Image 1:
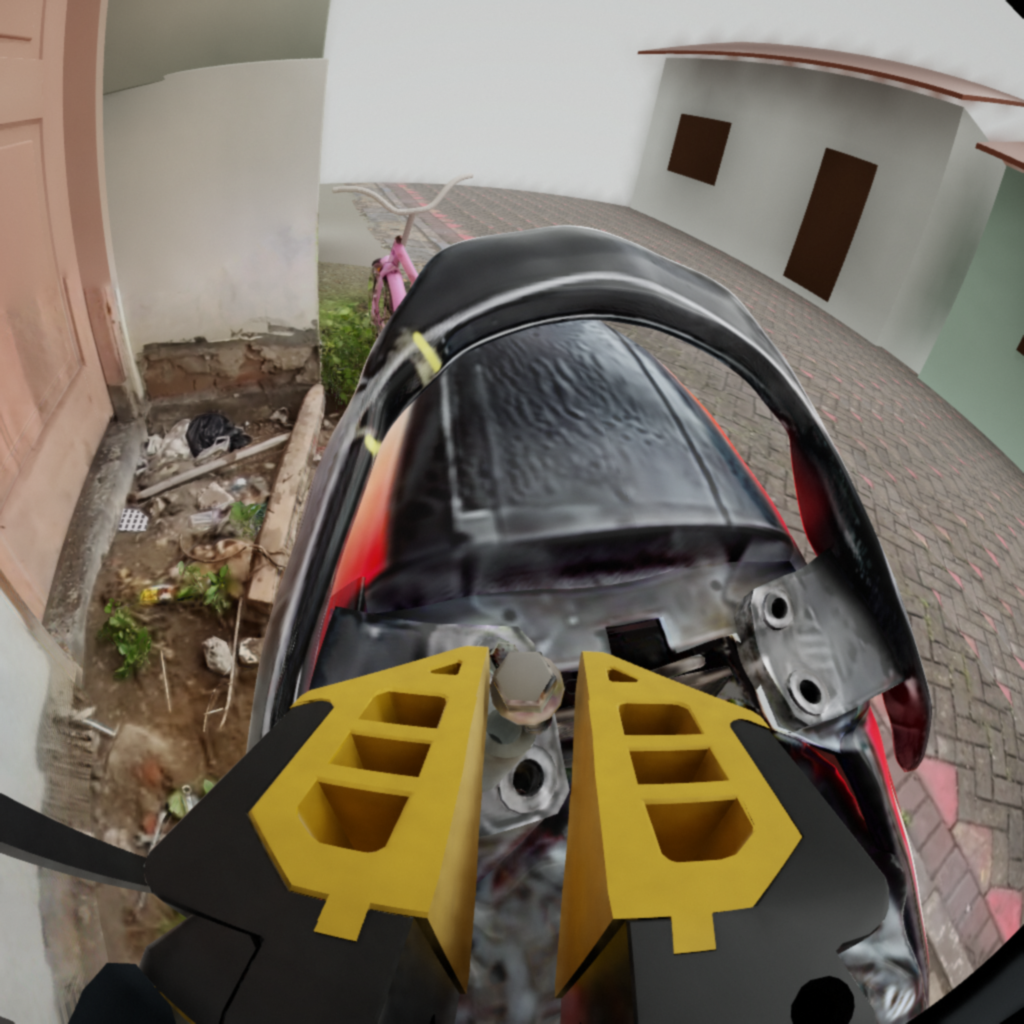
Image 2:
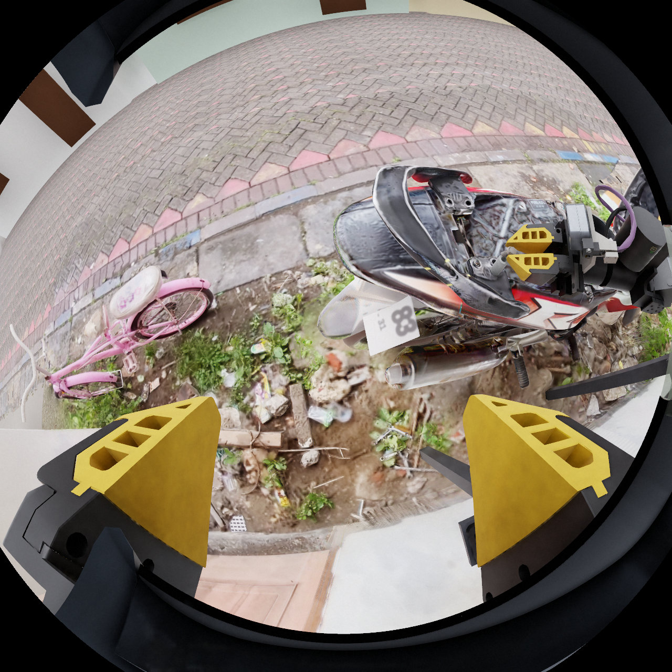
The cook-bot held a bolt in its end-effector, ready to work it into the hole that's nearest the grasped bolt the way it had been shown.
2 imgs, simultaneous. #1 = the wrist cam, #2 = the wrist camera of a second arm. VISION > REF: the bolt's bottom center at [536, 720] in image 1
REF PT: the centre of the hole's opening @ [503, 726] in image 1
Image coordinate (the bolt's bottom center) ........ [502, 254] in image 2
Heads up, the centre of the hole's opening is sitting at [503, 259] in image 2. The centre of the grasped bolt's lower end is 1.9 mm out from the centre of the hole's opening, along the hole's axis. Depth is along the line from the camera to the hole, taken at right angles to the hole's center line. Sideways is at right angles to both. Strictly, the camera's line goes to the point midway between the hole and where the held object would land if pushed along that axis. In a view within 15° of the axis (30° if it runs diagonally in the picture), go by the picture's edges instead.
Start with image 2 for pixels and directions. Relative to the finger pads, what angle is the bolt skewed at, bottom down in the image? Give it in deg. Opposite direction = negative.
-6

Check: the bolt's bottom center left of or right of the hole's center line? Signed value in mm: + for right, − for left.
-5

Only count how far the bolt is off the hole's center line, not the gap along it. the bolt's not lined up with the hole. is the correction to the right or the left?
to the right

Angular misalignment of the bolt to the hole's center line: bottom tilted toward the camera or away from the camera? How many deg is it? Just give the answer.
away, 12°

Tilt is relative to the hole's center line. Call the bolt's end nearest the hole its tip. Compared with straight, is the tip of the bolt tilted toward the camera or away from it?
The tip is tilted 12° away from the camera.

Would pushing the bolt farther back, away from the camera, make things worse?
Yes

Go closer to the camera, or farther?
Closer.
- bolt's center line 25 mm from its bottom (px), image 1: [526, 683]
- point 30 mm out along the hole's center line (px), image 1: [544, 663]
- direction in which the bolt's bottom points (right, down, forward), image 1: [0.12, 0.63, 0.77]
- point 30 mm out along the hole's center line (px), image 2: [512, 247]
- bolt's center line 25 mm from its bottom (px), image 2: [512, 250]
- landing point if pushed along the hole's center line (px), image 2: [502, 255]
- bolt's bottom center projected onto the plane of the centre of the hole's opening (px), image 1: [534, 723]

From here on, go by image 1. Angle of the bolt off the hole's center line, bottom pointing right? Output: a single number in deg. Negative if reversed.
+21
